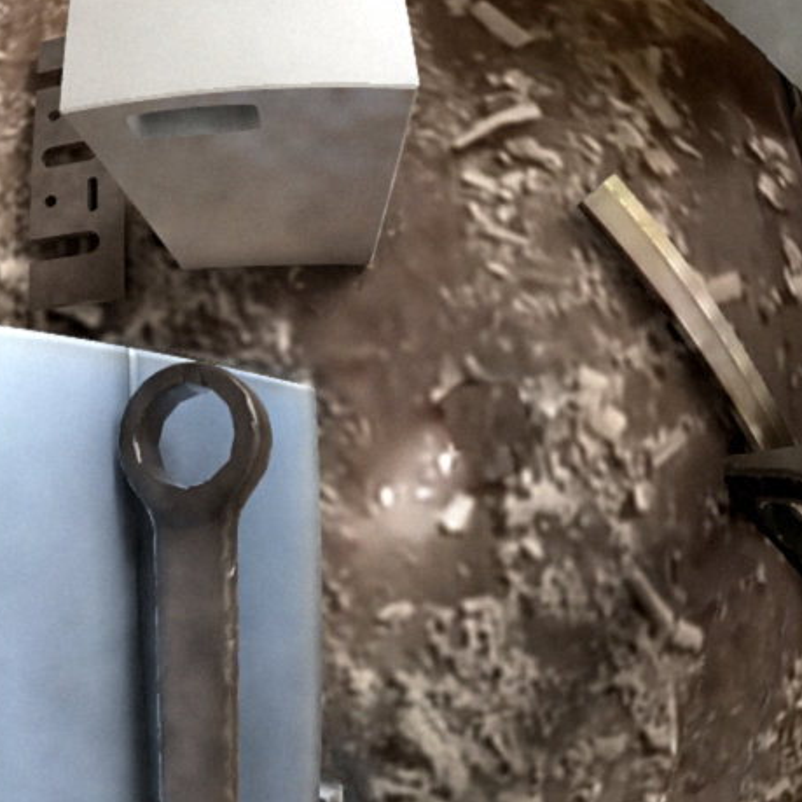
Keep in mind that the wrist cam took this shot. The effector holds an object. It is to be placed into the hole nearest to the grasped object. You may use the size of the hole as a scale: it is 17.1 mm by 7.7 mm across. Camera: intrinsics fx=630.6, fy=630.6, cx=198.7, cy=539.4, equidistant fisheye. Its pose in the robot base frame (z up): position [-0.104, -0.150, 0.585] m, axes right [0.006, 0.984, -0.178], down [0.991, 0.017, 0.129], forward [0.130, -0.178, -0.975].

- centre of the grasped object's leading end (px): (194, 366)
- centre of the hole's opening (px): (194, 121)
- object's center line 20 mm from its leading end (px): (193, 552)
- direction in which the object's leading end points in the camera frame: [0.01, -1.00, -0.01]
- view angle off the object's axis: 75 degrees
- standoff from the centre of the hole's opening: 35 mm
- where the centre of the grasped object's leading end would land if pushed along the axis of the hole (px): (193, 89)
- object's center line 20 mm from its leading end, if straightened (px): (196, 550)

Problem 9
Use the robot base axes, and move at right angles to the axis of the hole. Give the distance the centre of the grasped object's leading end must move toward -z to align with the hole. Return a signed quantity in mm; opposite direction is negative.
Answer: 8

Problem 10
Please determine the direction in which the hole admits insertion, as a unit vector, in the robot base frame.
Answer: [-1.00, 0.00, 0.00]

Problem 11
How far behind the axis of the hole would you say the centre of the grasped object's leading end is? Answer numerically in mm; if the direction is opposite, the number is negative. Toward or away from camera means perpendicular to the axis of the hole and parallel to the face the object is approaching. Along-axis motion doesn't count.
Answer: -8

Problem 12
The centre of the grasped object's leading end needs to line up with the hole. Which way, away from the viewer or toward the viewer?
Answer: away

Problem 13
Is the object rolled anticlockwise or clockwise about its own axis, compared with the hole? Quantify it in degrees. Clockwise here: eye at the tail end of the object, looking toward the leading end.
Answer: 11 degrees anticlockwise

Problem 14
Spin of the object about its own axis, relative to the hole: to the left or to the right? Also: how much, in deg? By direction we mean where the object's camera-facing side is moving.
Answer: 11 degrees left

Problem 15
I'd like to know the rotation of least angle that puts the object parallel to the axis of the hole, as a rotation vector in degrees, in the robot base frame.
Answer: [0, 7, 0]

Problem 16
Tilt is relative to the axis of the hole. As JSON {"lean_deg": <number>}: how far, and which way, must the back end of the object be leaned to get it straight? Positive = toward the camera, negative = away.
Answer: {"lean_deg": -7}

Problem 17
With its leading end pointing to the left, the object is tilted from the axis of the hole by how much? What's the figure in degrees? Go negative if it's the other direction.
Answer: -1
